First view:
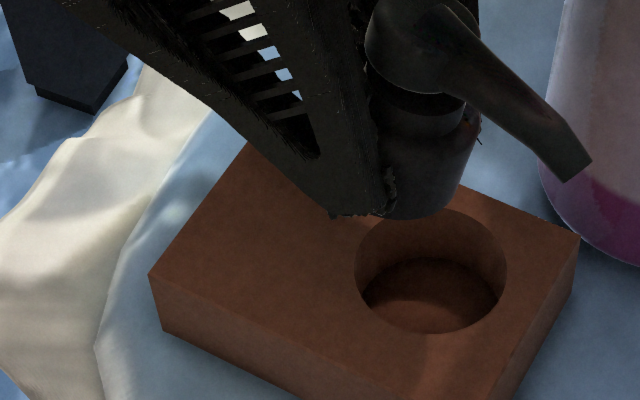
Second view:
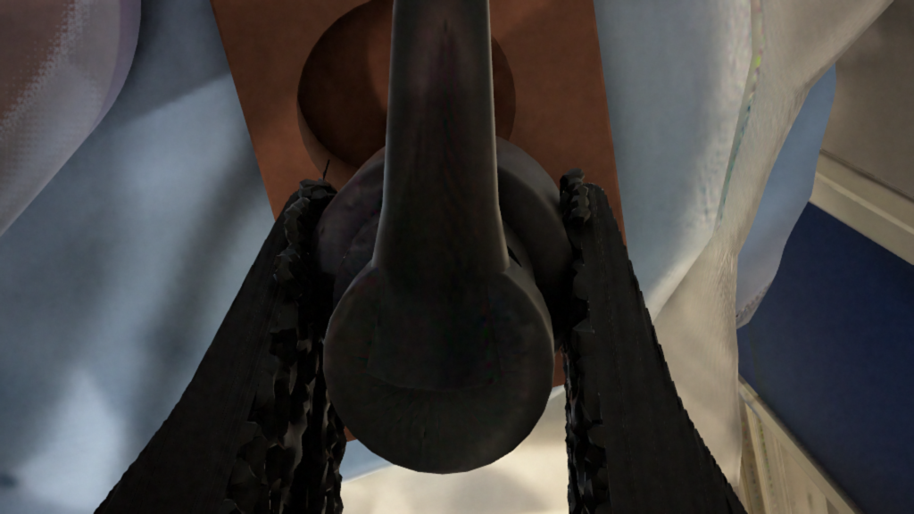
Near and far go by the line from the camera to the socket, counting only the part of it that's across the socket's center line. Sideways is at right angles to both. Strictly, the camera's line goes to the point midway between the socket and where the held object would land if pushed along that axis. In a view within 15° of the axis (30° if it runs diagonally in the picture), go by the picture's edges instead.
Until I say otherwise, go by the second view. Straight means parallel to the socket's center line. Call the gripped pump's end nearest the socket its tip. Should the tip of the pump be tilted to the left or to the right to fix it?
The tip should be tilted to the left.

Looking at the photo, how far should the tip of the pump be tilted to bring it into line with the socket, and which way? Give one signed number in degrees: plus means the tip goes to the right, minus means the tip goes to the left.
-9°

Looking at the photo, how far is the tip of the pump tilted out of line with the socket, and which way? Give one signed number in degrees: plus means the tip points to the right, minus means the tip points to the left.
9°

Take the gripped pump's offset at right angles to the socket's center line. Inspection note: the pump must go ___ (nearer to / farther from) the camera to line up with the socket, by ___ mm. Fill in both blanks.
Nearer to, 11 mm

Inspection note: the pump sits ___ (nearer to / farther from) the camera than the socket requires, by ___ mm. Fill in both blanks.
Farther from, 11 mm

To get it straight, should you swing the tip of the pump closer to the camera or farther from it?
closer
